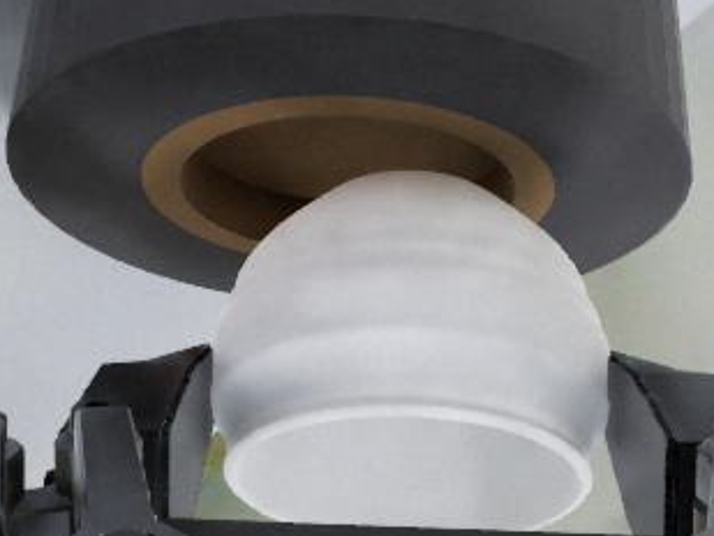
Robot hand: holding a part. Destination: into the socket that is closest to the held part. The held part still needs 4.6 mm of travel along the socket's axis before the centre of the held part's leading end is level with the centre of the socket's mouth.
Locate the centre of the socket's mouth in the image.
[347, 192]

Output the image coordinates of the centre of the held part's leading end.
[411, 218]

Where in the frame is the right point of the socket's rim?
[515, 197]

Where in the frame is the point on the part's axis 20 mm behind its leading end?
[409, 329]

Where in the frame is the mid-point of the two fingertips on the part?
[407, 363]

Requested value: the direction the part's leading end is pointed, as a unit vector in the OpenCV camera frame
[0.04, -0.79, 0.62]

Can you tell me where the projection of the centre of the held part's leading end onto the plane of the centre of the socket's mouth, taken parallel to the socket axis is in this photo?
[411, 192]

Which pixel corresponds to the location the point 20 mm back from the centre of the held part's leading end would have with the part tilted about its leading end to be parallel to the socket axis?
[409, 335]

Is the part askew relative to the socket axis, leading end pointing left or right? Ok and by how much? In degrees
0°

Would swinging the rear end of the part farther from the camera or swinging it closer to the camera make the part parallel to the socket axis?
Farther

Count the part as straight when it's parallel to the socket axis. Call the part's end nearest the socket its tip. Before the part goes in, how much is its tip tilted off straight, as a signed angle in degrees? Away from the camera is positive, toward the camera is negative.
+7°
